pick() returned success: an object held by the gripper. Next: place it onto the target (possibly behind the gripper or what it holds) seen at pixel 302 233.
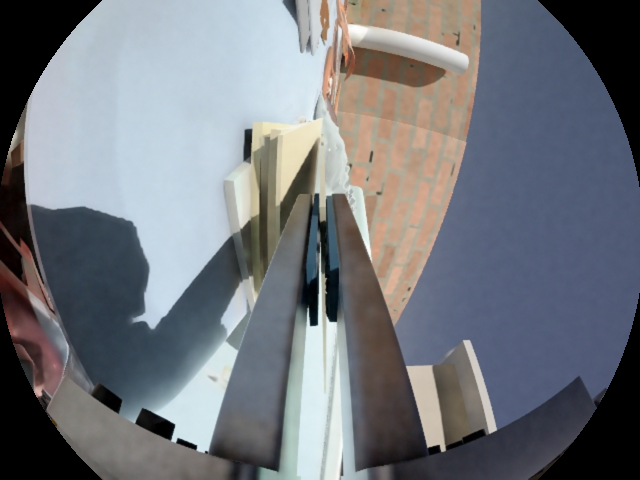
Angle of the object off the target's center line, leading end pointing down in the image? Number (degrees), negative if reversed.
9
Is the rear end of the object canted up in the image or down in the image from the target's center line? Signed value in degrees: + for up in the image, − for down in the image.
9
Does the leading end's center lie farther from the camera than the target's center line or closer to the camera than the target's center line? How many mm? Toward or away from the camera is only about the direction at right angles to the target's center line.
Can't tell exactly from this view: probably between 13.0 mm closer and 17.0 mm farther. I'd look again from closer, or from another side.
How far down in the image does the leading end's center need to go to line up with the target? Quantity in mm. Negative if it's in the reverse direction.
-23.1
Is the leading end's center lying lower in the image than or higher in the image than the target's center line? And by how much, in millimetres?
lower, 23.1 mm
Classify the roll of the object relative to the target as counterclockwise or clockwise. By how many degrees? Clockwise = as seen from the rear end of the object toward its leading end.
counterclockwise, 1°
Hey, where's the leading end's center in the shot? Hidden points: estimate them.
(323, 262)
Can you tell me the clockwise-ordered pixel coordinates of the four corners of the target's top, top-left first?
(282, 134), (322, 117), (308, 259), (283, 367)
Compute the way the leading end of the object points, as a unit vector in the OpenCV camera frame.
[-1.00, 0.01, 0.02]
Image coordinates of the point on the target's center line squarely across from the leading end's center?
(326, 236)
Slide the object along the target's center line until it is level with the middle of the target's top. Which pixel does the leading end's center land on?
(298, 259)
